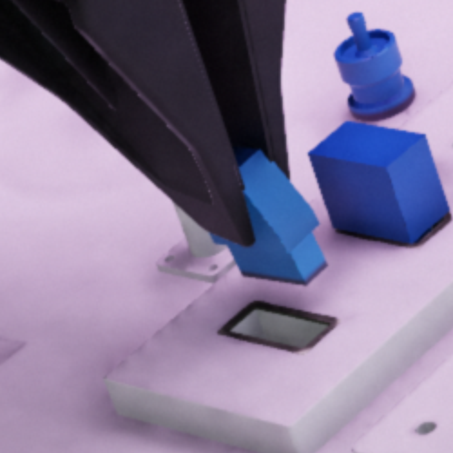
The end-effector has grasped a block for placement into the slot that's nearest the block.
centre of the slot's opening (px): x=278, y=326
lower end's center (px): x=285, y=270
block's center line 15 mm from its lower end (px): x=253, y=207
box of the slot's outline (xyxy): [225, 305, 332, 348]
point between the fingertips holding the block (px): x=245, y=219
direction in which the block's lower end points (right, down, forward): [0.42, 0.80, 0.43]
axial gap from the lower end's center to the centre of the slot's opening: 5 mm
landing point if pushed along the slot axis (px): x=293, y=293
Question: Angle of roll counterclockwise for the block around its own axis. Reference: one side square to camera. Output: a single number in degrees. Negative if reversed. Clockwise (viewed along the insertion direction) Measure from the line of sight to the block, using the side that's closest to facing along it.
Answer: 33
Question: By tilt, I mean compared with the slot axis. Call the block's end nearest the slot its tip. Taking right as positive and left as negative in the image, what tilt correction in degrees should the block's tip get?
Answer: -6°
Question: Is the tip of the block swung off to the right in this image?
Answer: Yes.
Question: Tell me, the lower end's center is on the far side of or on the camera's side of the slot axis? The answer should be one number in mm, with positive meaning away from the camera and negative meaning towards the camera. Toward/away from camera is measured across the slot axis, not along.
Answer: 10
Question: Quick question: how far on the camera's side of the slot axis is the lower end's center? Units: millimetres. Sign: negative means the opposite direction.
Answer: -10
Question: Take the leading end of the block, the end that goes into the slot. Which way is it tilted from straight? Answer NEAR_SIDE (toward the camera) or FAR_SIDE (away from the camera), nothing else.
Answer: NEAR_SIDE
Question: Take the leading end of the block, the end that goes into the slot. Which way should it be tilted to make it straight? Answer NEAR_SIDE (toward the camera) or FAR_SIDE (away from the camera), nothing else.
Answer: FAR_SIDE
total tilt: 6°
